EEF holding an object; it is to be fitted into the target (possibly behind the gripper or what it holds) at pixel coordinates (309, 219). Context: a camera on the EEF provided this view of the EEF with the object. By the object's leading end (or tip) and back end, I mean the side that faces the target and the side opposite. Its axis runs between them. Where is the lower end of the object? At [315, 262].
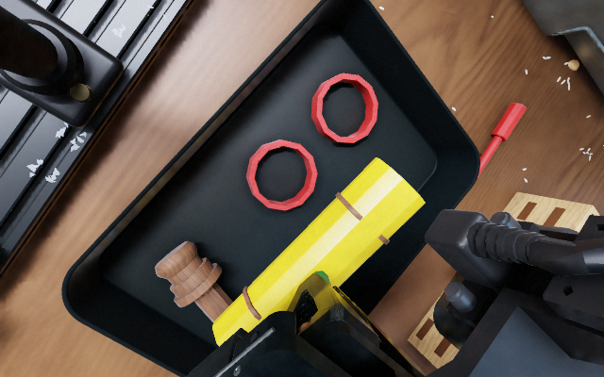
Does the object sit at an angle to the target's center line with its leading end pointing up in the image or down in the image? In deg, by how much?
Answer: 4 degrees up
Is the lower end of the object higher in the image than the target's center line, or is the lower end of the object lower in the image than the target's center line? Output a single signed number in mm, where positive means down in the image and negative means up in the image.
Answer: 23.9
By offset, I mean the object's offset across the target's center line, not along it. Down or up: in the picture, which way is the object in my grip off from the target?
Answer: down
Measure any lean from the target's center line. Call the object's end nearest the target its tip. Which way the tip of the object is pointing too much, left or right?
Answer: It points too much to the right.
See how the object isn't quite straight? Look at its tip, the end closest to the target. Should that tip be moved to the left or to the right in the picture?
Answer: Left
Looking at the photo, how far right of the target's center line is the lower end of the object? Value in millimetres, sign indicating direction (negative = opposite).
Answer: -2.9
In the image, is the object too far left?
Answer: Yes
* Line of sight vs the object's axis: 28 degrees
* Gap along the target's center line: 19.0 mm
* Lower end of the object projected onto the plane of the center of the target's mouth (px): [305, 252]
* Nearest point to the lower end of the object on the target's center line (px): [319, 226]
